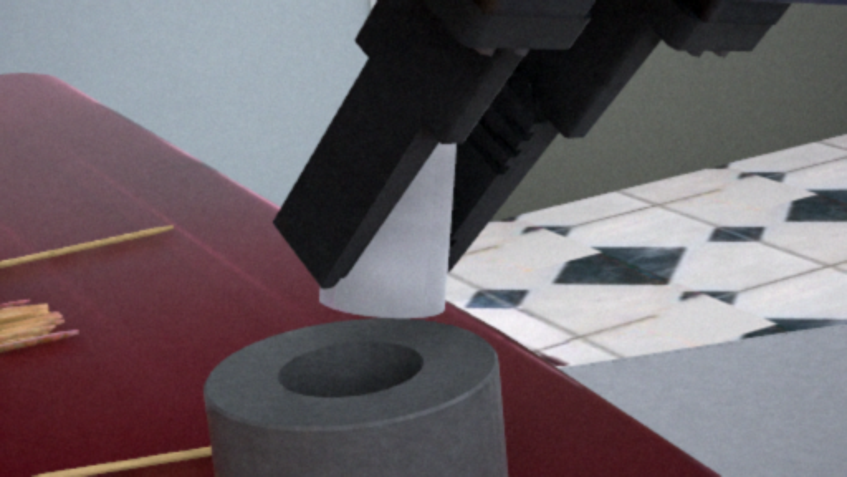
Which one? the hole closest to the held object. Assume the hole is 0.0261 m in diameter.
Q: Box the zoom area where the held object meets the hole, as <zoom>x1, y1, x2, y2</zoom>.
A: <zoom>230, 70, 620, 460</zoom>
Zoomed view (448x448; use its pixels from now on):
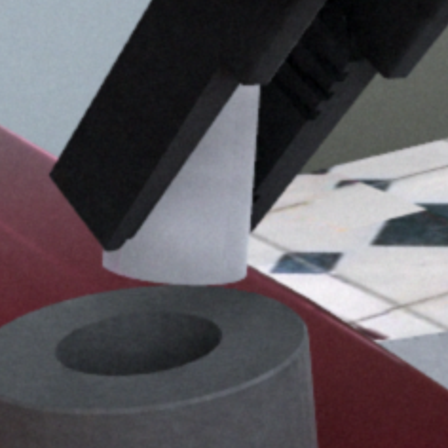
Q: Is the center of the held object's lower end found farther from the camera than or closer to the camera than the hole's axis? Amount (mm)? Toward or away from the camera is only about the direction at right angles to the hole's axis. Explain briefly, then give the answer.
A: Bottom at (174, 268), hole at (138, 342)
Gap along the axis ≈ 9.0 mm
Pushed straight in, it lands at (180, 323)
Its miss has a component of 15.1 px farther from the camera
Scale that way ≈ 2.3 px/mm
Offset = 15.1 / 2.3 = 6.6 mm
Final answer: 6.6 mm farther
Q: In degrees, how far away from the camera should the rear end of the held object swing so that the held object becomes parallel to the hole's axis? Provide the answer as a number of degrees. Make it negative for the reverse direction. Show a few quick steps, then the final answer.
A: If it were straight, the held object would be seen about 71° from end-on
It's seen about 78° from end-on
Its rear end leans 78 - 71 = 7° farther from the camera, so its bottom points closer to the camera
Final answer: -7
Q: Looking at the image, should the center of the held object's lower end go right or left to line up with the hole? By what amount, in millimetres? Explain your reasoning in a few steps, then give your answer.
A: Bottom at (174, 268), hole at (138, 342)
Gap along the axis ≈ 9.0 mm
Pushed straight in, it lands at (180, 323)
Its miss has a component of 43.3 px right
Scale that way ≈ 6.5 px/mm
Offset = 43.3 / 6.5 = 6.7 mm
Final answer: 6.7 mm left
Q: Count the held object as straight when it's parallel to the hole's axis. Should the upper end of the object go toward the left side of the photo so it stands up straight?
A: Yes
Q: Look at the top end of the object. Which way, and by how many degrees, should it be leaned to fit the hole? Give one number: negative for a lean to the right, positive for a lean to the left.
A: +11°
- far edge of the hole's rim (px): (136, 313)
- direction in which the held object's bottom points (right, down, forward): [-0.09, 0.98, 0.17]
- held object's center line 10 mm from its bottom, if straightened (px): (168, 207)
